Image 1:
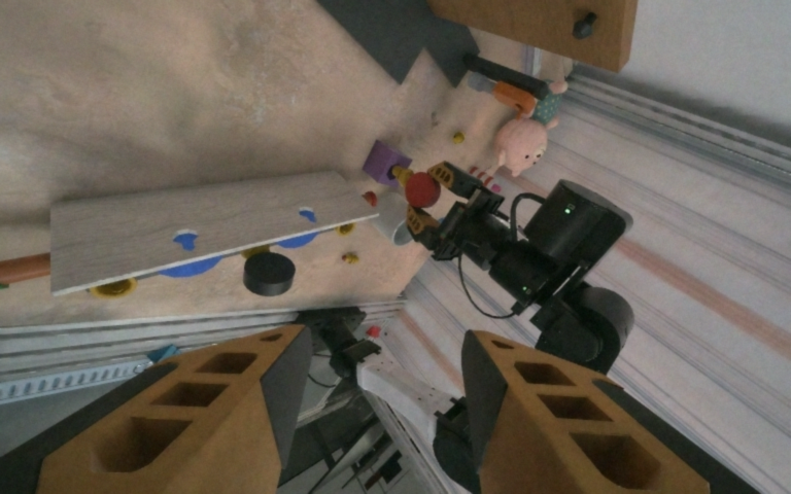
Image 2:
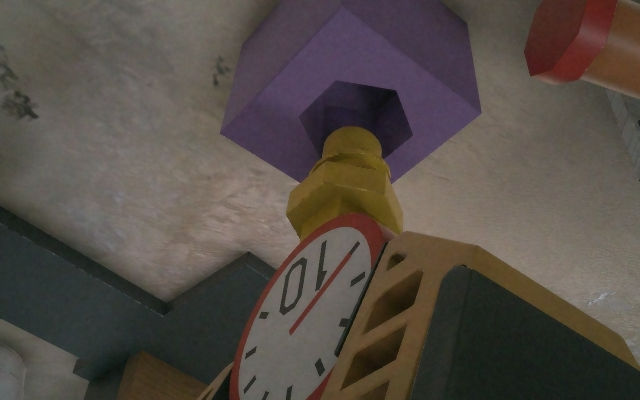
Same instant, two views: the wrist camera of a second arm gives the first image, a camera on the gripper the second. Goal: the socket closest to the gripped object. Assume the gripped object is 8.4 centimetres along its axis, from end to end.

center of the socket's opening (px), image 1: (394, 171)
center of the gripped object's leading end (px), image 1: (395, 169)
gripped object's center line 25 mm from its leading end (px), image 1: (406, 178)
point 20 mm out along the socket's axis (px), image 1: (402, 178)
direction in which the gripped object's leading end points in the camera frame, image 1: [-0.64, -0.61, 0.47]
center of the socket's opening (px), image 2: (356, 125)
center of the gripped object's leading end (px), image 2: (353, 145)
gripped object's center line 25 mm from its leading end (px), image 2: (345, 213)
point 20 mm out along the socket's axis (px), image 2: (354, 179)
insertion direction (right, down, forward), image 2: [0.06, -0.71, 0.70]
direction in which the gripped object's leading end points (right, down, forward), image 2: [0.10, -0.69, 0.72]
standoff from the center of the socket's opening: 2 mm
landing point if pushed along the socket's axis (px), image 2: (353, 140)
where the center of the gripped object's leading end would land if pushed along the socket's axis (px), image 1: (394, 169)
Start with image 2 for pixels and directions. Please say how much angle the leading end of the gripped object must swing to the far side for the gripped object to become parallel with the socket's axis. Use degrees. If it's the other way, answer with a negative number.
-1
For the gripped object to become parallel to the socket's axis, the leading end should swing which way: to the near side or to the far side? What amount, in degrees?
near side, 1 degree
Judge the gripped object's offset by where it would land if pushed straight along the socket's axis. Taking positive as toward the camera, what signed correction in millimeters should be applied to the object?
+5 mm
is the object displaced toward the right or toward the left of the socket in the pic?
toward the left
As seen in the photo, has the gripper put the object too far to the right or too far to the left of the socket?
It has put it too far to the left.
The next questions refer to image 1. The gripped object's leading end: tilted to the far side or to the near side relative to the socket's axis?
near side
